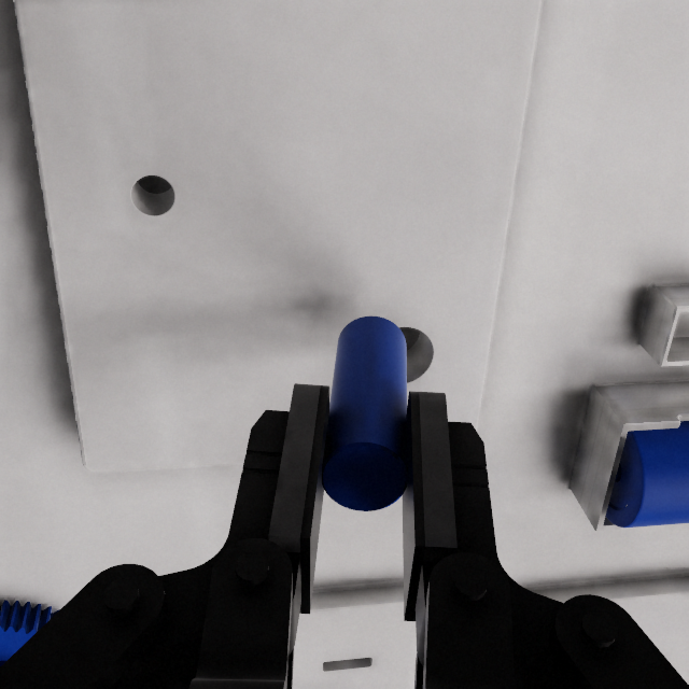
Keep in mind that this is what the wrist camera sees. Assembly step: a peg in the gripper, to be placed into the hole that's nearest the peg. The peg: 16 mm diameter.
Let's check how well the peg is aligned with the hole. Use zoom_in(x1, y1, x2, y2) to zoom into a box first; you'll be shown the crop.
zoom_in(220, 170, 550, 500)
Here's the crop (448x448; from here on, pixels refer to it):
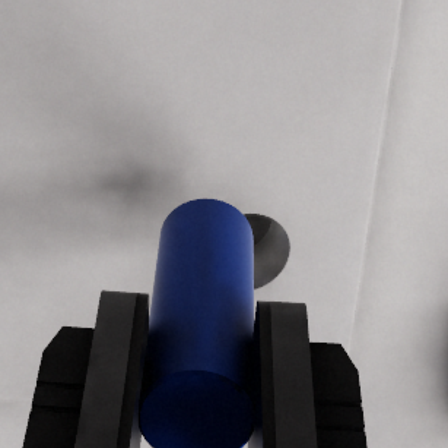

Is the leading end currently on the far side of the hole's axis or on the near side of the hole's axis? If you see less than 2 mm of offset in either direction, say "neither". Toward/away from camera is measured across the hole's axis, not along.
near side

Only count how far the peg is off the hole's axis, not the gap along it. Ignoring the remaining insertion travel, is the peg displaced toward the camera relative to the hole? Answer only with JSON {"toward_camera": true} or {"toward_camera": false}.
{"toward_camera": true}

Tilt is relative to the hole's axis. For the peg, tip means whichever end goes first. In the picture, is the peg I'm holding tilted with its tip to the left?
No

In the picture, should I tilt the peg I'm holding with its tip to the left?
Yes

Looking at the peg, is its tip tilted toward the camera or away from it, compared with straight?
away

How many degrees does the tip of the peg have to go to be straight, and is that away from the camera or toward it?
5°, toward the camera
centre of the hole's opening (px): [245, 253]
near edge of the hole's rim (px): [232, 217]
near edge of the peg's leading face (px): [191, 199]
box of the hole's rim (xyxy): [201, 214, 289, 291]
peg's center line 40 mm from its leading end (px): [198, 379]
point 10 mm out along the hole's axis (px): [257, 282]
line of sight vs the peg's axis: 30°
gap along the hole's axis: 11.9 mm
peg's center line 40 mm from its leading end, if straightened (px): [257, 380]
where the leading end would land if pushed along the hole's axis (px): [194, 205]
